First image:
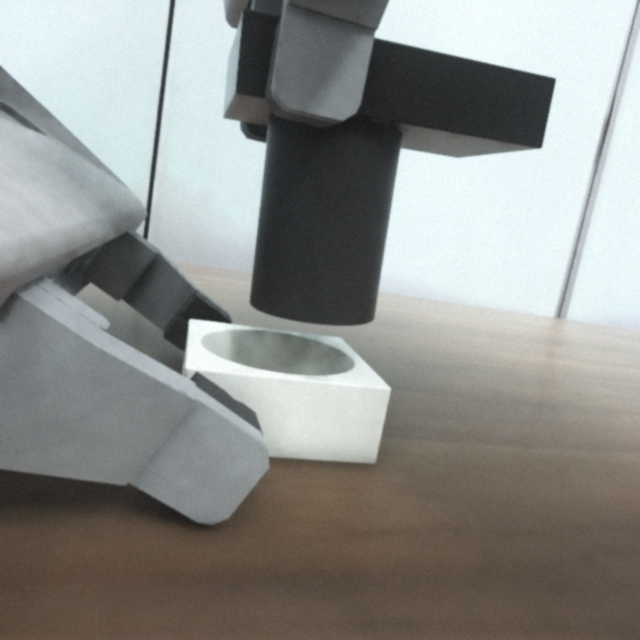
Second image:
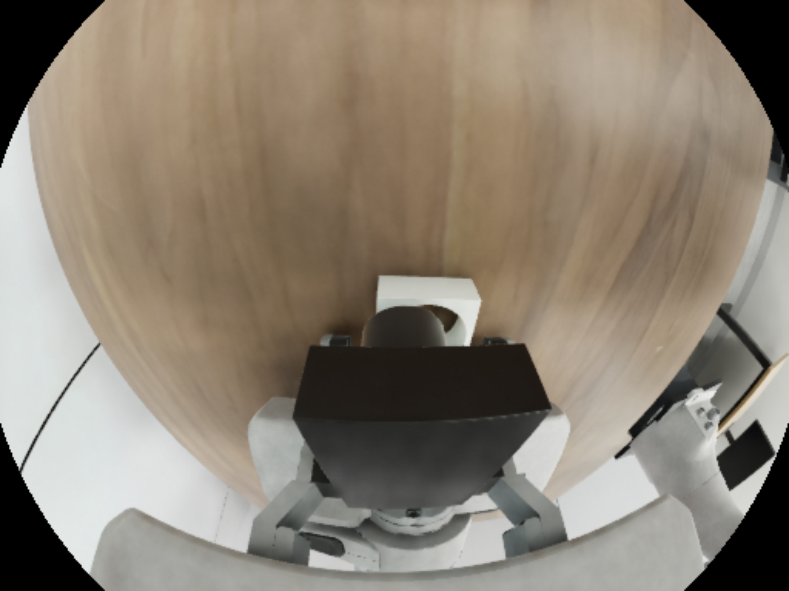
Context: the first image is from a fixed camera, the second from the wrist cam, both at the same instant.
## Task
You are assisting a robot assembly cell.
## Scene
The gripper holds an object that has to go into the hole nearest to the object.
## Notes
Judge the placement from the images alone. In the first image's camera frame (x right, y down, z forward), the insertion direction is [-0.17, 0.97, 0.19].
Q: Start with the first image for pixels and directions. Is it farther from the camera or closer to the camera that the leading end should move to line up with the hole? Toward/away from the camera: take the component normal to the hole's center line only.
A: Closer
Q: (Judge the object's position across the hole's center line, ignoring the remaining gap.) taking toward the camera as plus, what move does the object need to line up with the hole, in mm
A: +13.4 mm
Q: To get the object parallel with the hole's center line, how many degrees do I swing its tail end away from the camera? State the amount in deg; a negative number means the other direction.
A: 1.0
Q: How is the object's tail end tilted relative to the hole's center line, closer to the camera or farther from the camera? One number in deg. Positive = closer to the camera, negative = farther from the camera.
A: 1.0
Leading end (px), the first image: (312, 310)
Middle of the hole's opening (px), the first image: (278, 349)
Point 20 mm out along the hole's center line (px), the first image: (291, 275)
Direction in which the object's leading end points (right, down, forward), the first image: [-0.13, 0.97, 0.20]
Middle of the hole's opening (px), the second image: (425, 338)
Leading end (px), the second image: (403, 336)
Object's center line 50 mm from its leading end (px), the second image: (408, 442)
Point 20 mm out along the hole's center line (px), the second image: (429, 369)
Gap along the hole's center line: 9.6 mm
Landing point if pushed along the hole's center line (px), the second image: (402, 322)
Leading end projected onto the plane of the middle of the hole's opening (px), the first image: (306, 342)
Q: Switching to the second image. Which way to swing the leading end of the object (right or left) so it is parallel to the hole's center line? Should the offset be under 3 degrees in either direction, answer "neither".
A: neither
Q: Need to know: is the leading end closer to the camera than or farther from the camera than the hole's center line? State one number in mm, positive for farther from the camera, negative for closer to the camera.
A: -11.5
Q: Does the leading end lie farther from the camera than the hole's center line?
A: No
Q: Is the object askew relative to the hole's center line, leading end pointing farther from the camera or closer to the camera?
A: Closer
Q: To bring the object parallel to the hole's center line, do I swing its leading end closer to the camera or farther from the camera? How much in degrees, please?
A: Farther, 2.8 degrees
